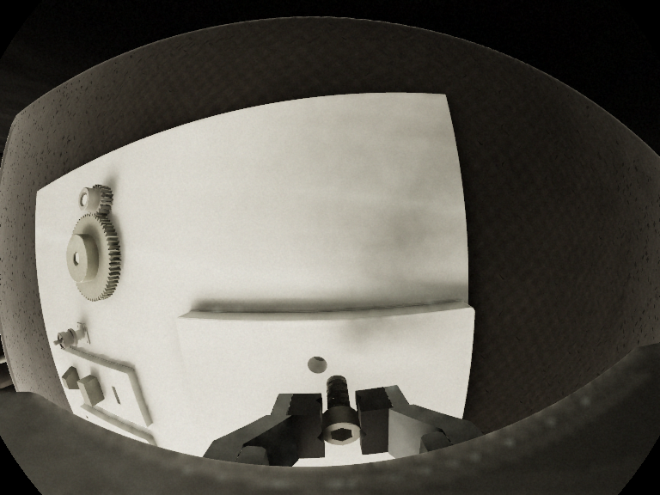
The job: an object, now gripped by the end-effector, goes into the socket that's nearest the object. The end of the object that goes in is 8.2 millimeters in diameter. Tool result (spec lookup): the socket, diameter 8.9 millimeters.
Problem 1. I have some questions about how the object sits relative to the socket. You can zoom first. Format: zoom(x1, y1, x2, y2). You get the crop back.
zoom(270, 320, 390, 440)
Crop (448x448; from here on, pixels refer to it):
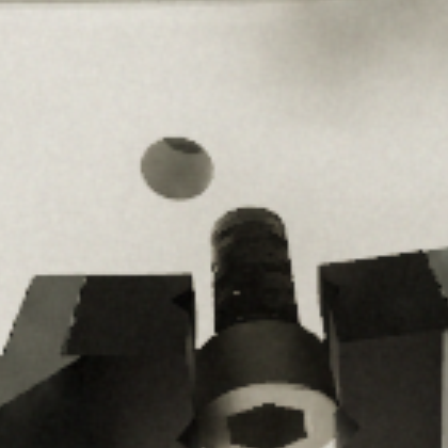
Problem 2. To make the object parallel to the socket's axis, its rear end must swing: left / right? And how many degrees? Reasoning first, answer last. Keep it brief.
Leading end at [247, 231]
20 mm back along its center line: [261, 362]
If it were straight, that would be at [234, 337]
The difference has a component of 32.2 px right
At about 10.96 px/mm, that's 32.2 / 10.96 = 2.9 mm
Its rear end leans asin(2.9 / 20) = 8° that way, so its leading end points left
Answer: left, 8°
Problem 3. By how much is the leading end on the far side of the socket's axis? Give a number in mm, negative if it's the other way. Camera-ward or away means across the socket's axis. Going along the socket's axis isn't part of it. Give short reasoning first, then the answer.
Leading end at [247, 231], socket at [177, 169]
Gap along the axis ≈ 16.2 mm
Pushed straight in, it lands at [255, 166]
Its miss has a component of 16.8 px to the near side
Scale that way ≈ 6.93 px/mm
Offset = 16.8 / 6.93 = 2.4 mm
Answer: -2.4
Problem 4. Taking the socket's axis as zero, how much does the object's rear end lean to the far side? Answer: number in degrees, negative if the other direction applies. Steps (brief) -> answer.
Leading end at [247, 231]
20 mm back along its center line: [261, 362]
If it were straight, that would be at [234, 337]
The difference has a component of 22.8 px to the far side
At about 8.2 px/mm, that's 22.8 / 8.2 = 2.8 mm
Its rear end leans asin(2.8 / 20) = 8° that way, so its leading end points to the near side
Answer: 8
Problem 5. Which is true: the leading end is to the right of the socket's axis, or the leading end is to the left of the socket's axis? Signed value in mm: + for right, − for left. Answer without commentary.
9.4
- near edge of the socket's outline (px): [182, 138]
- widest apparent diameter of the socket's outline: 72 px
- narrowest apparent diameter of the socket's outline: 62 px
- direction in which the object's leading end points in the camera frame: [-0.04, -0.18, 0.98]
